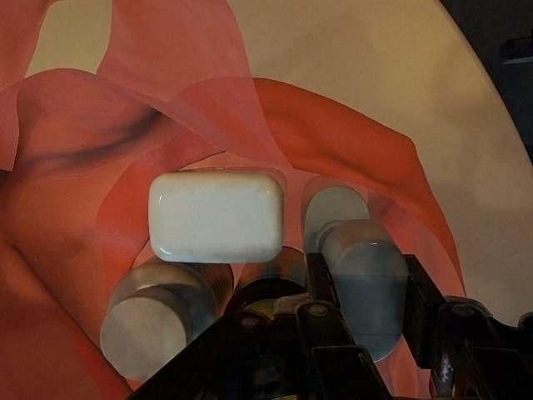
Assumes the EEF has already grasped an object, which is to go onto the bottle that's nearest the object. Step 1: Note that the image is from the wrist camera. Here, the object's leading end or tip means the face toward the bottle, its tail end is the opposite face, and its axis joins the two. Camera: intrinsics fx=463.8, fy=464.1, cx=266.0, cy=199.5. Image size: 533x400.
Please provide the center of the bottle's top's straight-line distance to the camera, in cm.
18.0 cm

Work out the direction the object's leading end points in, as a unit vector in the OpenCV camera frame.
[0.01, -0.29, 0.96]

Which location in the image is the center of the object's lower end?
(356, 277)

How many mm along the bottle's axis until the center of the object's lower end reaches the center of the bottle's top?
Hard to tell when looking along the axis: roughly 0 to 14 mm. A look from the side would help.

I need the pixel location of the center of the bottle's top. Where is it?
(341, 248)

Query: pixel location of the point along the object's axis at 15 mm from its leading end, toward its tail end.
(364, 297)

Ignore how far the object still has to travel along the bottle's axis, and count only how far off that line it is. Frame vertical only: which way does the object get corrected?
Toward the top

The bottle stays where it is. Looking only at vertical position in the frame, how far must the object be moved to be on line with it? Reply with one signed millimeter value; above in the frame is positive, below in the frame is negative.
+9.3 mm

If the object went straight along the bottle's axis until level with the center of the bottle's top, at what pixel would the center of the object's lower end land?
(354, 272)

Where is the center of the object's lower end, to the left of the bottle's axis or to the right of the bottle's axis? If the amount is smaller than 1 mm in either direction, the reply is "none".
Right

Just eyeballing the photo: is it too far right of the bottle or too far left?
It's too far right.

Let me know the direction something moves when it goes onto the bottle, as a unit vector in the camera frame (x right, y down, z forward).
[0.07, -0.10, 0.99]

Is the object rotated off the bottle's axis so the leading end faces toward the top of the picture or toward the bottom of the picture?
Up

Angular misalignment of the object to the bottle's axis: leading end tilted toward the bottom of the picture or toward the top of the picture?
Up

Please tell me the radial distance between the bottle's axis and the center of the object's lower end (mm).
10.6
